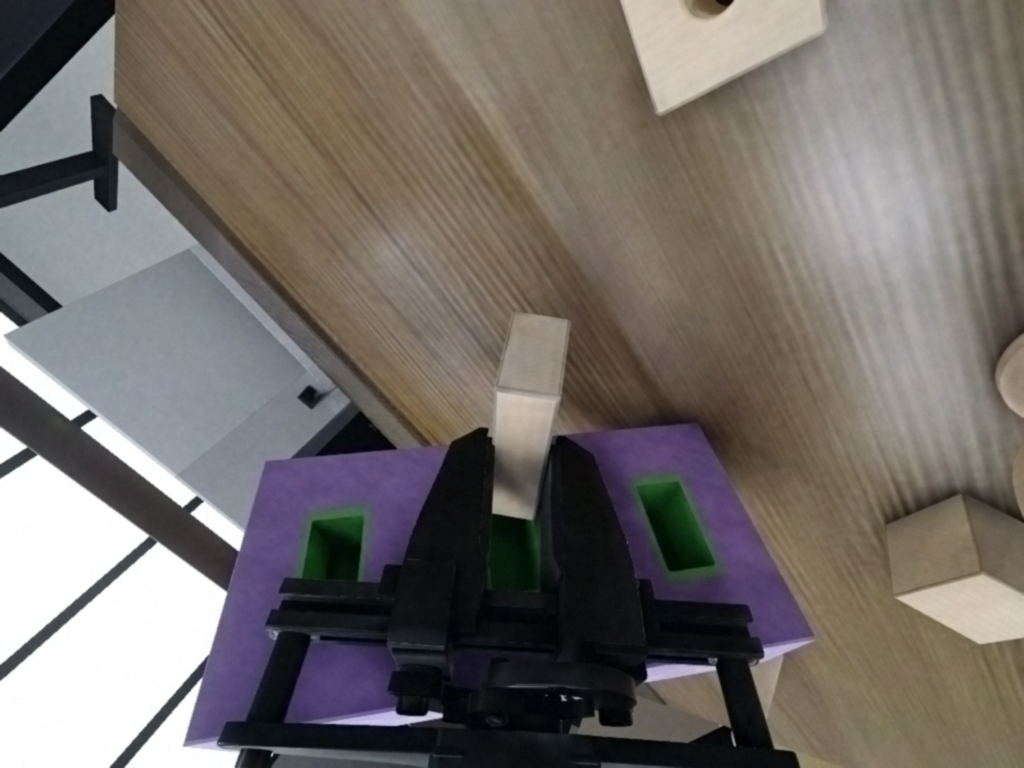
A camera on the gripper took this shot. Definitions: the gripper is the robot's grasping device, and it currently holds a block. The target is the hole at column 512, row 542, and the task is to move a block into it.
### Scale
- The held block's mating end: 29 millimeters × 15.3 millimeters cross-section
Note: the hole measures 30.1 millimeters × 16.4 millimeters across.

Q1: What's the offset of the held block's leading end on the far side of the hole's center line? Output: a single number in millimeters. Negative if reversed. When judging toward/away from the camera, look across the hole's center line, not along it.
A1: 21

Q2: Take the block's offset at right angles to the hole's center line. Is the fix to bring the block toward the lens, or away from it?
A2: Toward the lens, 21 mm.

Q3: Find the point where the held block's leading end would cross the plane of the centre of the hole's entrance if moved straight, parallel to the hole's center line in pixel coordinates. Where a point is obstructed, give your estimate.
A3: [517, 484]

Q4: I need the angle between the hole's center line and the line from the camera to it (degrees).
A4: 23°

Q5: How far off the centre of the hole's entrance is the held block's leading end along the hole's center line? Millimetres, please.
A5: 4 mm

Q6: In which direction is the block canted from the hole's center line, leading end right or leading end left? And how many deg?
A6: 0°

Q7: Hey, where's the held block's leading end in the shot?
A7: [518, 479]

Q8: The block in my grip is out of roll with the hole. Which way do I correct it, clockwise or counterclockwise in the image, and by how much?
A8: Counterclockwise, by 17°.

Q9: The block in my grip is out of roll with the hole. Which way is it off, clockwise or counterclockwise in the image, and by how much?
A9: Clockwise, by 17°.

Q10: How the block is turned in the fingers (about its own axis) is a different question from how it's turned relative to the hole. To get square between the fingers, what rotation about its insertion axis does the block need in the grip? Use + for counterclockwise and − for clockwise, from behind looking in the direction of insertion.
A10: 7°

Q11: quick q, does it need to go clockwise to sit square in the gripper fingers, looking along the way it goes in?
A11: no

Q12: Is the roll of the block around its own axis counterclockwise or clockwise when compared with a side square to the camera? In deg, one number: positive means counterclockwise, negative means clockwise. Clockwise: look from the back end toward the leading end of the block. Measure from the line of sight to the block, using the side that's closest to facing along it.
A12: -2
